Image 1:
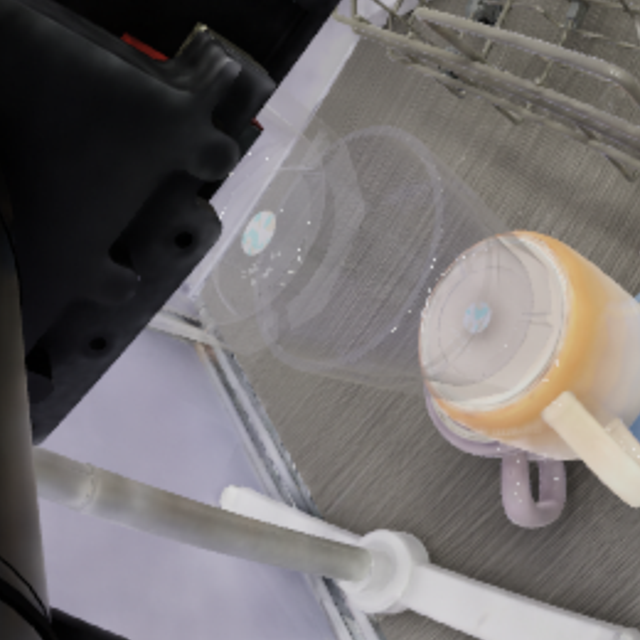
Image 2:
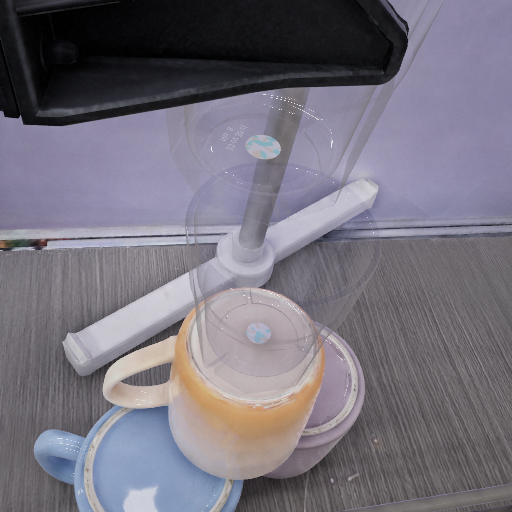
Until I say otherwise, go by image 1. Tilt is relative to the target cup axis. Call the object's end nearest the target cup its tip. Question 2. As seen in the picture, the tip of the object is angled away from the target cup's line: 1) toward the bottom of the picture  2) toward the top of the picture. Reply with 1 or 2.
1
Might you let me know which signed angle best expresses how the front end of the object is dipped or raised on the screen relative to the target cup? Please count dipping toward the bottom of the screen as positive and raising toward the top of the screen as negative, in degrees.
+3°
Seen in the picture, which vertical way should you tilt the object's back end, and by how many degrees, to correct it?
Down, 3°
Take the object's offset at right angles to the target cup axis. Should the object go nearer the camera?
No
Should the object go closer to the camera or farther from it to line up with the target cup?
Farther
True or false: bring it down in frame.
False
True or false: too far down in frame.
True
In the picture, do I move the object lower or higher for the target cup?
Move it higher in the picture.
